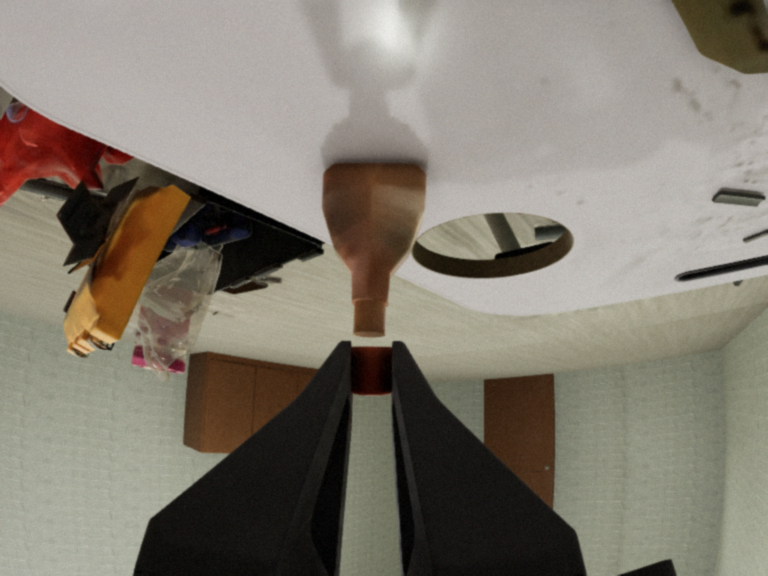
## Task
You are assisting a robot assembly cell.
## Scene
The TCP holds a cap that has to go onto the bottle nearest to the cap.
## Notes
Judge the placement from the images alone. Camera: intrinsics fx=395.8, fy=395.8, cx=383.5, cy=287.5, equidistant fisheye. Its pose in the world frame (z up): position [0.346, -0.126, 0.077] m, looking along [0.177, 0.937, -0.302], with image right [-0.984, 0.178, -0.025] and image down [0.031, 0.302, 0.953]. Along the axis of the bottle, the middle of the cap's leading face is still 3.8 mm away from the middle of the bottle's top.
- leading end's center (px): (371, 346)
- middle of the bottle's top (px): (369, 334)
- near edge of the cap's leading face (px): (372, 346)
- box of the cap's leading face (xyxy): [349, 346, 394, 346]
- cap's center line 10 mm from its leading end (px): (371, 381)
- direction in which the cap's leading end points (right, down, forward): [0.00, -0.99, 0.16]
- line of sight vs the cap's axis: 89.2°
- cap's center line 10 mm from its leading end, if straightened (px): (370, 381)
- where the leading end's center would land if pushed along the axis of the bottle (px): (372, 333)
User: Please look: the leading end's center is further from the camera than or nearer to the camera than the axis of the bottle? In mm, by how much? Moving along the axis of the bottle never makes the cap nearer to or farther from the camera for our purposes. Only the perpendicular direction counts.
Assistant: nearer, 2.1 mm
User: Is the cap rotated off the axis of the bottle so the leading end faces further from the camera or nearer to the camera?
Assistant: nearer
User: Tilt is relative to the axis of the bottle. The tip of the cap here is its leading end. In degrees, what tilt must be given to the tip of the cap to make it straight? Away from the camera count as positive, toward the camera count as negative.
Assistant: +8.3°
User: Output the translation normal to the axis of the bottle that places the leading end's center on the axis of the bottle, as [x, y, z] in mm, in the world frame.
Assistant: [1.3, 1.9, 0.0]
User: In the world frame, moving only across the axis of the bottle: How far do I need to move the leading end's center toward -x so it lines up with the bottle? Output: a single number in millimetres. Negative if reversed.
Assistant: -1.3
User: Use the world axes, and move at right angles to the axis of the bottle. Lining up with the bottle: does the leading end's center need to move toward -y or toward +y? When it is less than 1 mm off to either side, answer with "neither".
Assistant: +y
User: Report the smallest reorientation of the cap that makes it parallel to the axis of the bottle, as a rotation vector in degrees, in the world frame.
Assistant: [8, 0, 0]
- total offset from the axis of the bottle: 2.3 mm
